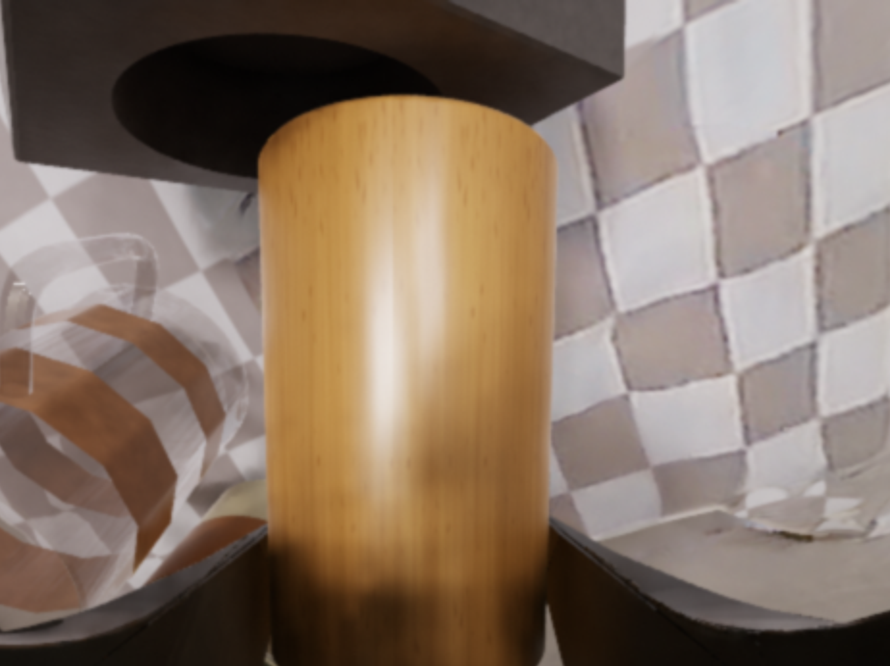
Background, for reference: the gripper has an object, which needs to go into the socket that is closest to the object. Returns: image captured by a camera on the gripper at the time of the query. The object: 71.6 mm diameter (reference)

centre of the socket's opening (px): x=292, y=128
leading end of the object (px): x=409, y=176
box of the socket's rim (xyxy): [112, 33, 449, 181]
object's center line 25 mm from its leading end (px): x=409, y=280
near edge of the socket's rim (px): x=261, y=33
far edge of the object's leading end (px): x=400, y=225
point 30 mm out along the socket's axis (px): x=304, y=265
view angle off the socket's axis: 69°
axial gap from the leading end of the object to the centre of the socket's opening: 9.1 mm
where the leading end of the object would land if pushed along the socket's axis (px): x=407, y=135
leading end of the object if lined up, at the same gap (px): x=296, y=171
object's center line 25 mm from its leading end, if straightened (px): x=414, y=281

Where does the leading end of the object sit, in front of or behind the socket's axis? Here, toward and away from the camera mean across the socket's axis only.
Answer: behind

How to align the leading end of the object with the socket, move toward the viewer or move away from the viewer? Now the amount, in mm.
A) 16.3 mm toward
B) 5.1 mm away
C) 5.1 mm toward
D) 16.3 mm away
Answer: C

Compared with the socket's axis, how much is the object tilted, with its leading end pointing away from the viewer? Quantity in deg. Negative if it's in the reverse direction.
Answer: 5
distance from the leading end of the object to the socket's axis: 27.4 mm
